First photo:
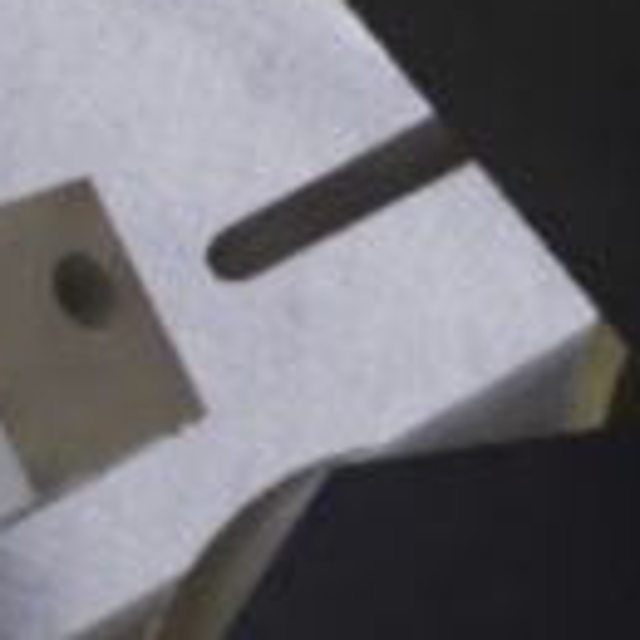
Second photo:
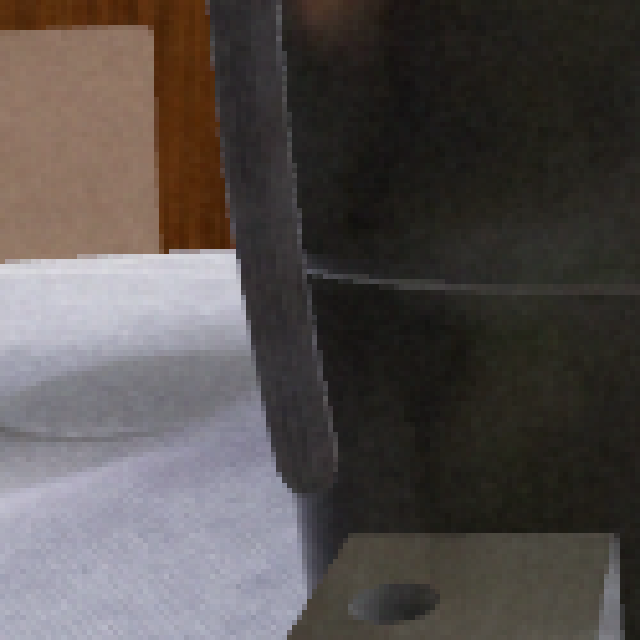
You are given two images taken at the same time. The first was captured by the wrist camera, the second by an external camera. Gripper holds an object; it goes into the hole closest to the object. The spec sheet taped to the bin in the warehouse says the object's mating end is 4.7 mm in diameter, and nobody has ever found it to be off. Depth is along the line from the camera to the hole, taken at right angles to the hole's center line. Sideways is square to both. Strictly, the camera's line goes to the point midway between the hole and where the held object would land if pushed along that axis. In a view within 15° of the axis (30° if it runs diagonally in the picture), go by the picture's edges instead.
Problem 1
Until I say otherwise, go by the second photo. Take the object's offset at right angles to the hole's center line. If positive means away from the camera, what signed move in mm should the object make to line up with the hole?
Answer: -4.4 mm
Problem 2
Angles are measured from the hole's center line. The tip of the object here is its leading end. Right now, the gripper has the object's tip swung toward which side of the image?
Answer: Right
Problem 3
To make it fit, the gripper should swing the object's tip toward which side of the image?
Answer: Left
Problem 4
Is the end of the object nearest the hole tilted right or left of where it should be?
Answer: right
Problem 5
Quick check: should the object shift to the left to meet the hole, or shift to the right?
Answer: It should shift to the right.
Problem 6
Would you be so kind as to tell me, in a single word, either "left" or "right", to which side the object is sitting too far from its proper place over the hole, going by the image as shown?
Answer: left
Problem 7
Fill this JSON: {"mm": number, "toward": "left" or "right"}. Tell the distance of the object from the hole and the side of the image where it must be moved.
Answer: {"mm": 4.9, "toward": "right"}
